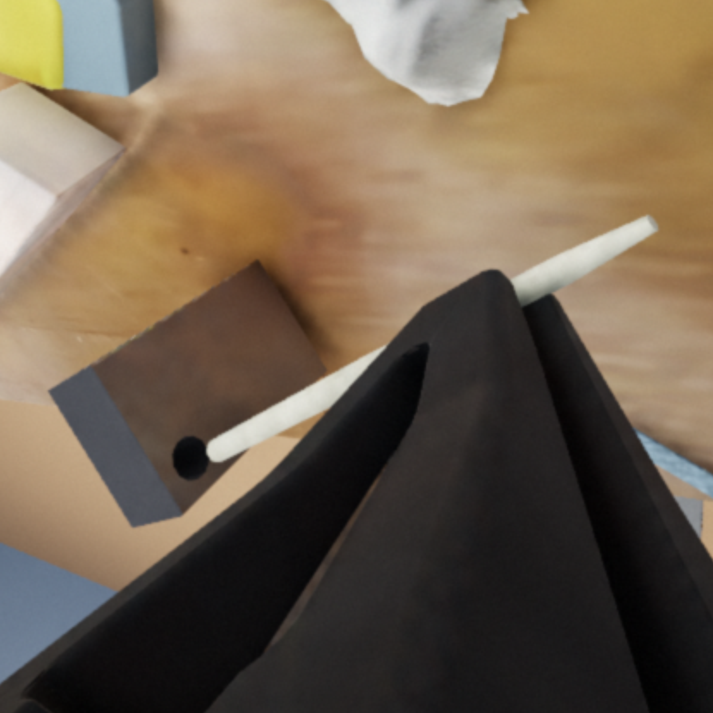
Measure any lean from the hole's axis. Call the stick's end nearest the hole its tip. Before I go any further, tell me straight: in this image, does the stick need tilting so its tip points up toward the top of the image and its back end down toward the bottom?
Yes

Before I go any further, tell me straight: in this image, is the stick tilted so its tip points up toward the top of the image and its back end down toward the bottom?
No

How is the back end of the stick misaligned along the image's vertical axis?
Tilted up

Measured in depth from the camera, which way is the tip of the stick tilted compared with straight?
Away from the camera

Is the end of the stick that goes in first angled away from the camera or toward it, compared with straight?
away

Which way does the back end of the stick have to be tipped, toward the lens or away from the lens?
Away from the lens
